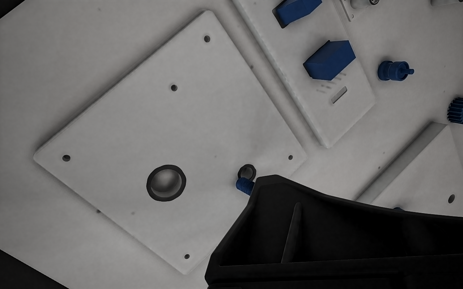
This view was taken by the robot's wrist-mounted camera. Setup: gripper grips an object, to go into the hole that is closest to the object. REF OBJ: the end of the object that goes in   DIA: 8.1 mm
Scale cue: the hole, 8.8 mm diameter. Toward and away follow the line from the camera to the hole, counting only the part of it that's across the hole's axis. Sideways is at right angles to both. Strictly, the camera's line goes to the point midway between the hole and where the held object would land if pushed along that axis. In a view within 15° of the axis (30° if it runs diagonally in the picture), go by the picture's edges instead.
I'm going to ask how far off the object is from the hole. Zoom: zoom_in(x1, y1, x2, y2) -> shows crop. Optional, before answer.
zoom_in(190, 150, 290, 250)
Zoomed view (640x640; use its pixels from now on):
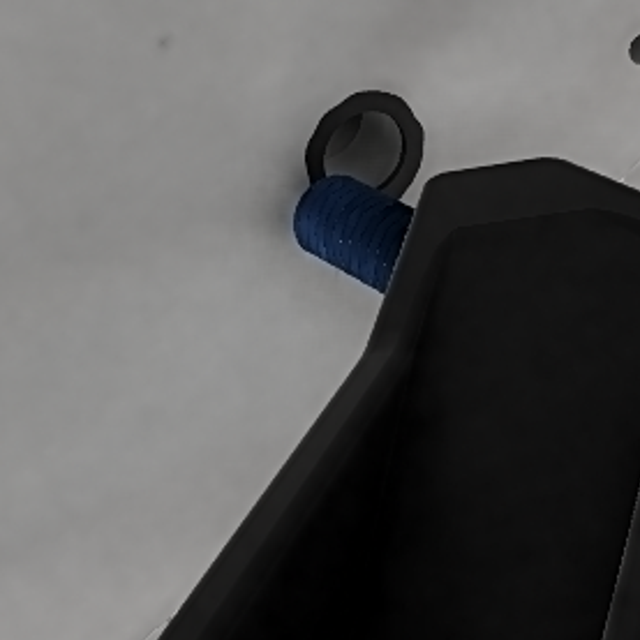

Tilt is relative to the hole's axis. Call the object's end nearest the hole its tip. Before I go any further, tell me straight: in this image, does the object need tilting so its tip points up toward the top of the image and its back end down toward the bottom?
Yes

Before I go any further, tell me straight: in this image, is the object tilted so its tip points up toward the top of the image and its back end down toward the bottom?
No

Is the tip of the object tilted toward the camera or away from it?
toward

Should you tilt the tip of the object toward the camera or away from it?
away

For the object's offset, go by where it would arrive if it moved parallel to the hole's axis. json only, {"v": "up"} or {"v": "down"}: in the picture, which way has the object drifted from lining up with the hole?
{"v": "down"}

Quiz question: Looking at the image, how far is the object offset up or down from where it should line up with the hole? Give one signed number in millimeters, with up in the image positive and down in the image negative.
-7 mm

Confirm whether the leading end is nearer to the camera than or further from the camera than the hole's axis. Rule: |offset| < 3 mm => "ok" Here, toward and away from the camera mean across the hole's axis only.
ok

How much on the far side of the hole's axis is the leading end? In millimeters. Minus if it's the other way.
-1

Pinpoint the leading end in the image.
(326, 213)

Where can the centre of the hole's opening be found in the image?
(365, 154)

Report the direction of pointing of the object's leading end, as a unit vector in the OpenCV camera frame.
[-0.57, -0.19, 0.80]

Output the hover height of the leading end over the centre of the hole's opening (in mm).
4 mm

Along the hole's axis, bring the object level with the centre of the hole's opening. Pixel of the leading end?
(311, 199)

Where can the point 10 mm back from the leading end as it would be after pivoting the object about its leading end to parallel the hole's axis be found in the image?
(372, 255)

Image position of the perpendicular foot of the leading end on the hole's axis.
(381, 167)

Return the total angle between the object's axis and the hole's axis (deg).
12 deg
